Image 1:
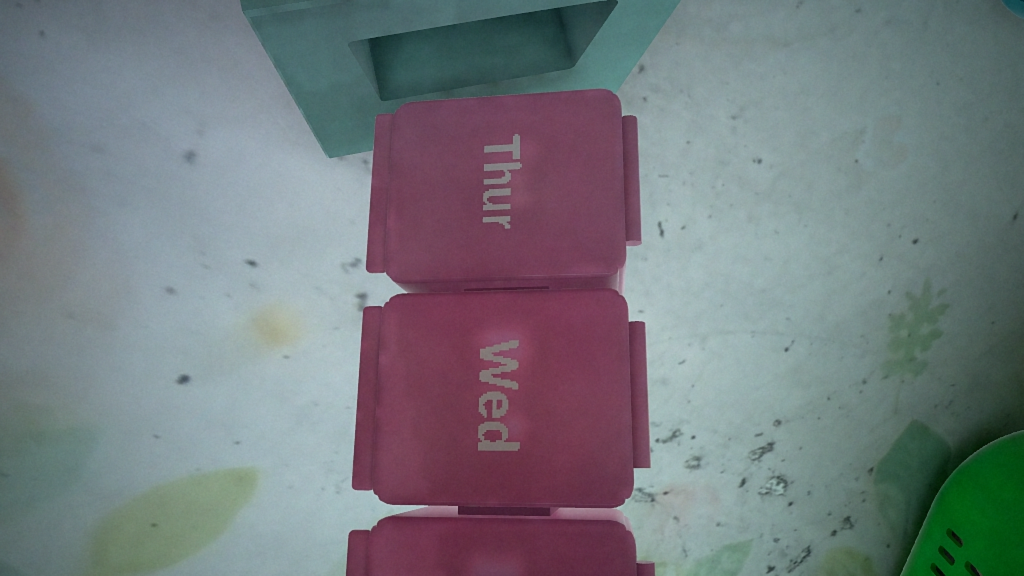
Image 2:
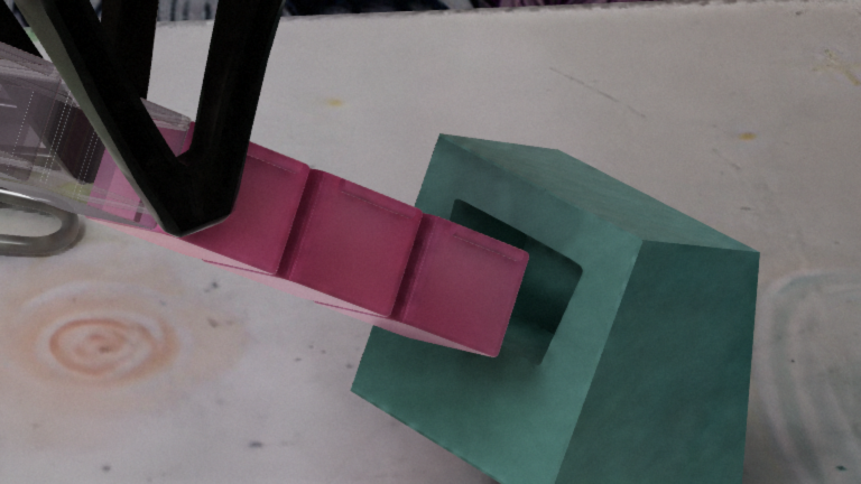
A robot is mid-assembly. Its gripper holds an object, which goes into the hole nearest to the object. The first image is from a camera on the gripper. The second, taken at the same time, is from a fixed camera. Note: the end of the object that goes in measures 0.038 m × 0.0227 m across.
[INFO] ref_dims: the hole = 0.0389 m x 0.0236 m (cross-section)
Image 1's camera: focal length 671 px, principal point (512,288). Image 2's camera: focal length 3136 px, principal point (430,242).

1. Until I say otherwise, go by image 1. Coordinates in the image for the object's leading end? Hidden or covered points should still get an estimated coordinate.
(514,129)
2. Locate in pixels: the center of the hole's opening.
(482,55)
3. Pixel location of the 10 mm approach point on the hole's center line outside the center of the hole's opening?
(496,117)
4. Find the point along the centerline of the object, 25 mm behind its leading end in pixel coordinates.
(513,281)
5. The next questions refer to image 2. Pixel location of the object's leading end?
(470,296)
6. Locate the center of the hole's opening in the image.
(500,282)
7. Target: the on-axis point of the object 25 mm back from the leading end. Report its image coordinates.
(379,261)
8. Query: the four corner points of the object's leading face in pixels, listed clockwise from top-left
(440,236), (535,254), (501,359), (407,337)
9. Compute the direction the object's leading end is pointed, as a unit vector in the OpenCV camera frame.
[0.74, 0.30, 0.60]
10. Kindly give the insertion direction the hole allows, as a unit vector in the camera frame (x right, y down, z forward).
[0.66, 0.06, 0.75]
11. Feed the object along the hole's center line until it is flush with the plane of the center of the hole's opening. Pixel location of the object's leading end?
(506,299)
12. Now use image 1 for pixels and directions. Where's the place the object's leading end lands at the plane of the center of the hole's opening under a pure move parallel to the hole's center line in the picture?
(498,59)
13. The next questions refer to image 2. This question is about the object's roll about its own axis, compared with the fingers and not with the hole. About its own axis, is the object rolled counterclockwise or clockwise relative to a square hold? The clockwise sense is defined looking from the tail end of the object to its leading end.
counterclockwise
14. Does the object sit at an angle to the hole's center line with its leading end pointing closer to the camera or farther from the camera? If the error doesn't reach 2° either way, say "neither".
closer
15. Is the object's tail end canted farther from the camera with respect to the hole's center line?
yes
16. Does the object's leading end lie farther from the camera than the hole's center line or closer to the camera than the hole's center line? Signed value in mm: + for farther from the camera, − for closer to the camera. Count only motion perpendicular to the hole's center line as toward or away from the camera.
-1.9
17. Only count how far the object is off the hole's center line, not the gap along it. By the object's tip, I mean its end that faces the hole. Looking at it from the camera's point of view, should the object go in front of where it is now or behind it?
behind
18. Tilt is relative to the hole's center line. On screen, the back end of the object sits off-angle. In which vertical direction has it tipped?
Up
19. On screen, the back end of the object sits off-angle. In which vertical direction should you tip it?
Down
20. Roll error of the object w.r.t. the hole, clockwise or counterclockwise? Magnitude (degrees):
14° counterclockwise
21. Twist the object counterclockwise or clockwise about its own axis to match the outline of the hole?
clockwise
